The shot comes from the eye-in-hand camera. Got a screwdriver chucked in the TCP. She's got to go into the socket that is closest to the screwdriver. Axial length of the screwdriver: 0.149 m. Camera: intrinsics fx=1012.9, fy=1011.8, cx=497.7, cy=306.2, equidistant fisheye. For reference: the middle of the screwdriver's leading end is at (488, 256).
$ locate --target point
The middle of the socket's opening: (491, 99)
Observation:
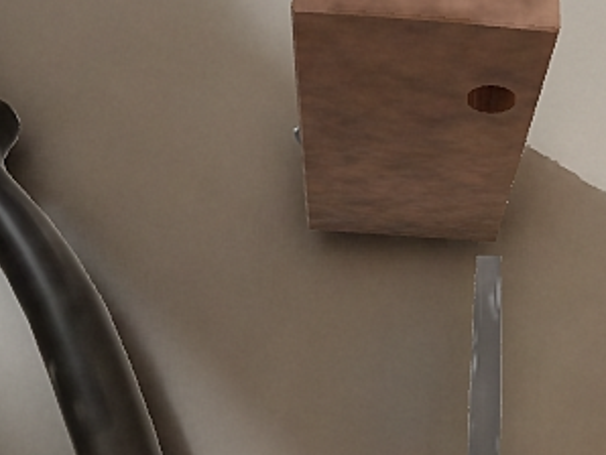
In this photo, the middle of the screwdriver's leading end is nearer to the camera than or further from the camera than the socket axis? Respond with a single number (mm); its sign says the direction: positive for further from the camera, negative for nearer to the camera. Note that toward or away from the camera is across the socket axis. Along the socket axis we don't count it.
6.0
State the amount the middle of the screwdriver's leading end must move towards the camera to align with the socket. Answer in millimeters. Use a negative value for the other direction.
6.0
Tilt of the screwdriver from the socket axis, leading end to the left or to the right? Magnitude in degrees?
0°
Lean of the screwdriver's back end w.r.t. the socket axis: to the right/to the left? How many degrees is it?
0°
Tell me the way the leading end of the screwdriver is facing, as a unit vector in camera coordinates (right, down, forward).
[0.02, -0.93, 0.36]
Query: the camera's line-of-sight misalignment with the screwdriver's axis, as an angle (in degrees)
66°
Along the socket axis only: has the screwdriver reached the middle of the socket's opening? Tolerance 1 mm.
no
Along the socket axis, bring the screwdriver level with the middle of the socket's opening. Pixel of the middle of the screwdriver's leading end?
(491, 118)
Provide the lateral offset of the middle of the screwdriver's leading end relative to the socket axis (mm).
6.0 mm
